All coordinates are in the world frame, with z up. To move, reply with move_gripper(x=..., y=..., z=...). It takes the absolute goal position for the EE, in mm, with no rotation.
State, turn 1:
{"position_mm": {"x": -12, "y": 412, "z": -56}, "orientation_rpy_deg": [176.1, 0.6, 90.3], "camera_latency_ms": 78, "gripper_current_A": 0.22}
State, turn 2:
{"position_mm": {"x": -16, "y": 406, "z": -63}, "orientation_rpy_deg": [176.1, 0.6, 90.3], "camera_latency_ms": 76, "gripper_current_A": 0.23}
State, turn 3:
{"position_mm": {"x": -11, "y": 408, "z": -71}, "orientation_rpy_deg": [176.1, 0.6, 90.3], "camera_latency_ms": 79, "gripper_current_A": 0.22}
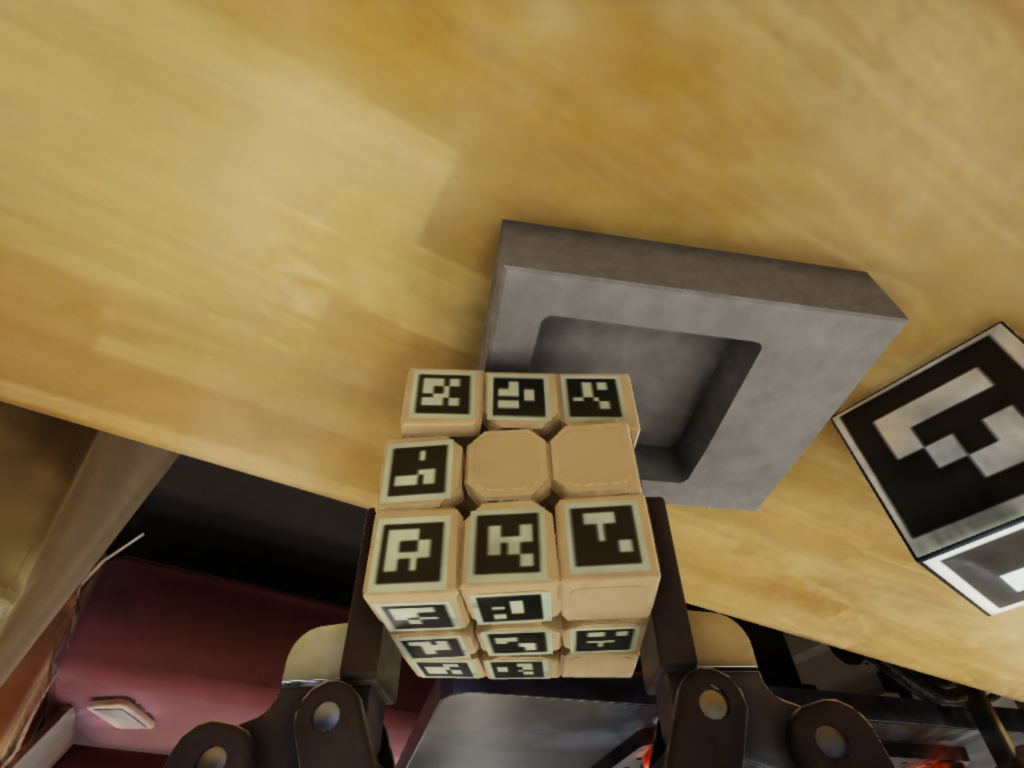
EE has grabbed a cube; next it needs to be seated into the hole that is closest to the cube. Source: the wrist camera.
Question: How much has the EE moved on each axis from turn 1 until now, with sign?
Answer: {"x": 1, "y": -4, "z": -15}
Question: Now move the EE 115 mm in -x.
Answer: move_gripper(x=-126, y=408, z=-71)
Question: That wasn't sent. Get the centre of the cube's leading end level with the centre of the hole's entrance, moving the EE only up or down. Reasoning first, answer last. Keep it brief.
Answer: Now at {"x": -11, "y": 408, "z": -71}
Move by {"x": 0, "y": 0, "z": -5}
x: -11 + 0 = -11
y: 408 + 0 = 408
z: -71 - 5 = -76
So: move_gripper(x=-11, y=408, z=-76)
